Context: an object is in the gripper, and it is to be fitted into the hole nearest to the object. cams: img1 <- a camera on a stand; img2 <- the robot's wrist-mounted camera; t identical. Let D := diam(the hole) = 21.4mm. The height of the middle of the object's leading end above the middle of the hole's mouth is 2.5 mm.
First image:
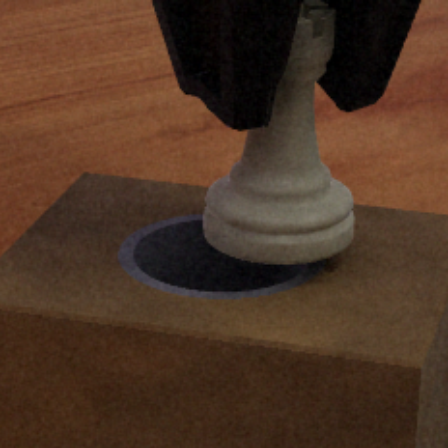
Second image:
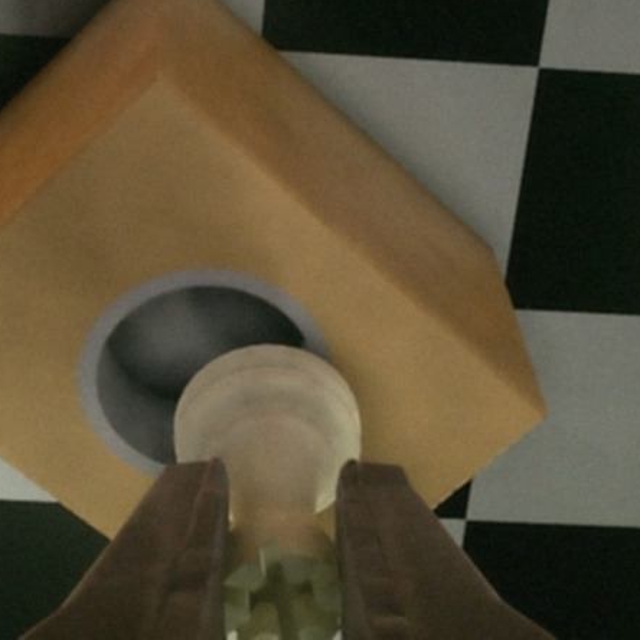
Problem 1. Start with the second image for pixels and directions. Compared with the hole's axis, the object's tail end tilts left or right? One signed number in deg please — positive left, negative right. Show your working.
Leading end at x=266, y=421
20 mm back along its center line: x=277, y=551
If it were straight, that would be at x=275, y=552
The difference has a component of 1.8 px right
At about 11.55 px/mm, that's 1.8 / 11.55 = 0.2 mm
Its tail end leans asin(0.2 / 20) = 1° that way, so its leading end points left
Final answer: -1
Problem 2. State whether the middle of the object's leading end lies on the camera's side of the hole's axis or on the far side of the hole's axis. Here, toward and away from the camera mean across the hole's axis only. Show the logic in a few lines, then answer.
The second image: leading end at x=266, y=421, hole at x=205, y=380
The first image: leading end at x=278, y=235, hole at x=222, y=253
Let g be the gap along the axis, d the offset away from the second image's camera, and s the offset to the right in the second image
s ≈ 5.8 mm
In the second image it looks 4.0 mm out along the axis: 0.54 g + 0.84 d - 0.03 s = 4.0
In the first image it looks 2.3 mm out along the axis: 0.91 g - 0.35 d + 0.2 s = 2.3
Solving: g = 2.5 mm, d = 3.3 mm
Final answer: far side
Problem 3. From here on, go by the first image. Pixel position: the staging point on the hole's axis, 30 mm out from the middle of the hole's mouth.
x=224, y=5
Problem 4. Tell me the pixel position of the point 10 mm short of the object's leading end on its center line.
x=280, y=155
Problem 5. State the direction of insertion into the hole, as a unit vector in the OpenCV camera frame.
[-0.01, 0.87, 0.50]
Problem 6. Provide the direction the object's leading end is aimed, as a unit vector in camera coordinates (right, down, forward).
[-0.02, 0.87, 0.49]
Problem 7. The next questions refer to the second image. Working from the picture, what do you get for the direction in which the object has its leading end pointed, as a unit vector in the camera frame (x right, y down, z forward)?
[-0.05, -0.43, 0.90]
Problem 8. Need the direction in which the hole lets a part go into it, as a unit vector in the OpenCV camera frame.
[-0.04, -0.43, 0.90]
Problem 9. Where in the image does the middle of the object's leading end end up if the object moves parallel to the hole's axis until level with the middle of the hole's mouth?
x=265, y=407
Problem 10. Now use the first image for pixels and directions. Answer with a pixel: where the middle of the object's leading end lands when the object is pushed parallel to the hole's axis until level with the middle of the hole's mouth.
x=277, y=254
